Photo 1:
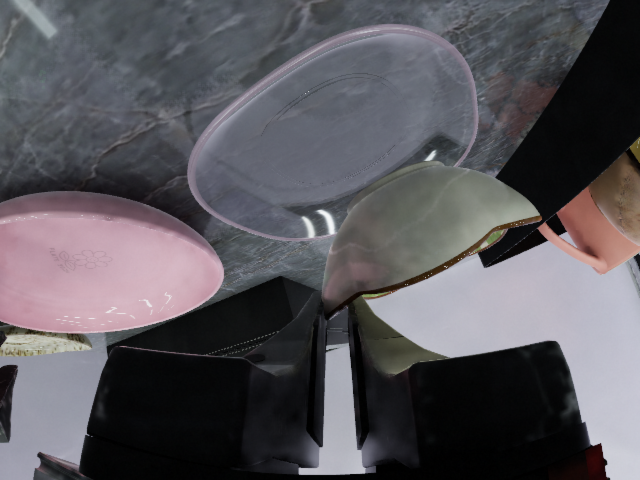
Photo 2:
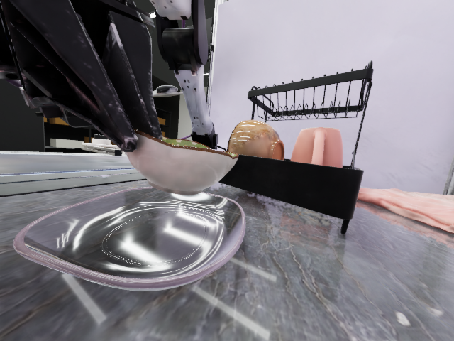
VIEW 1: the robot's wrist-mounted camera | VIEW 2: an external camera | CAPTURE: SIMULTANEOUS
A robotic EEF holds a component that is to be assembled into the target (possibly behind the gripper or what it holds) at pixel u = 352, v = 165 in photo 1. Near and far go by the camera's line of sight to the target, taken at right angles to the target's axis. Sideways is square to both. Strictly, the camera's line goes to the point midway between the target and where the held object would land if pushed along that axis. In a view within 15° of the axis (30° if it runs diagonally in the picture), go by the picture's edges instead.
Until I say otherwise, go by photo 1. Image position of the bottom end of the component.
[396, 189]

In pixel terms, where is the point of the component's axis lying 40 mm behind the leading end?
[434, 268]

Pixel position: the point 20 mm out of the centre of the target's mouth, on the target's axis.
[367, 199]

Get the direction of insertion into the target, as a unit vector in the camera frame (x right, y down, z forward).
[-0.29, -0.88, 0.39]

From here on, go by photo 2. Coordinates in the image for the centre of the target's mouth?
[163, 210]

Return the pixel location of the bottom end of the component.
[177, 184]

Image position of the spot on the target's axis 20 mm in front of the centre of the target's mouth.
[164, 188]

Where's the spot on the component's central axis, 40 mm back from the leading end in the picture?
[186, 142]

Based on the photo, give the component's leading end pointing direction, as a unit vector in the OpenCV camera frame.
[-0.26, 0.95, 0.15]

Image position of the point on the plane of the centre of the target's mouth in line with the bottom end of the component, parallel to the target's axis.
[175, 205]

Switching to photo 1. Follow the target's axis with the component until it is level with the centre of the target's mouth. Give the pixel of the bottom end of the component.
[379, 155]

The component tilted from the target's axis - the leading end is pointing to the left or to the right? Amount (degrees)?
left, 2°

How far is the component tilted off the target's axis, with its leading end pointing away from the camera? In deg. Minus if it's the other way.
-9
